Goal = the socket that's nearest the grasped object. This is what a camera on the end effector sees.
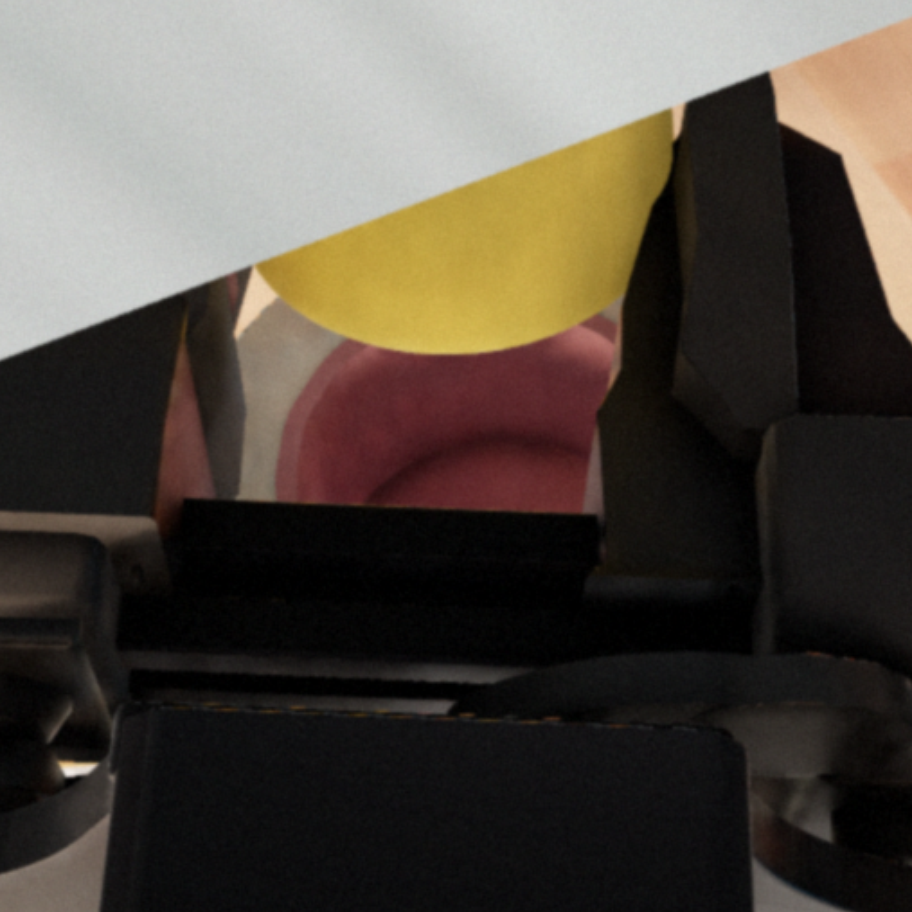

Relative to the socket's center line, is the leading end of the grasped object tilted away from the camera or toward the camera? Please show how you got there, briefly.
If it were straight, the grasped object would be seen about 37° from end-on
It's seen about 47° from end-on
Its tail end leans 47 - 37 = 10° away from the camera, so its leading end points toward the camera
Answer: toward

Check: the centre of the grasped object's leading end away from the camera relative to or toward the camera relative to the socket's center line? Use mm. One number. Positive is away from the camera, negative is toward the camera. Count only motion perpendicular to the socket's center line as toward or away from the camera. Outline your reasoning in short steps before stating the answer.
Leading end at [457, 213], socket at [486, 463]
Gap along the axis ≈ 41.8 mm
Pushed straight in, it lands at [486, 503]
Its miss has a component of 39.0 px toward the camera
Scale that way ≈ 10.15 px/mm
Offset = 39.0 / 10.15 = 3.8 mm
Answer: -3.8

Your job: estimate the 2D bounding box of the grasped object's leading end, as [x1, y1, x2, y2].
[248, 78, 668, 369]

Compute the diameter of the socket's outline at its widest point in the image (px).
383 px

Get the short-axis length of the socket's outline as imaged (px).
332 px

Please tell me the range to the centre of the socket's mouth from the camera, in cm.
19.3 cm

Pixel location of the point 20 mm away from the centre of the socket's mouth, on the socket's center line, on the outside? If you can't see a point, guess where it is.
[473, 337]

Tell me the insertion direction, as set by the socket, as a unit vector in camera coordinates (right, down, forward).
[0.07, 0.63, 0.77]
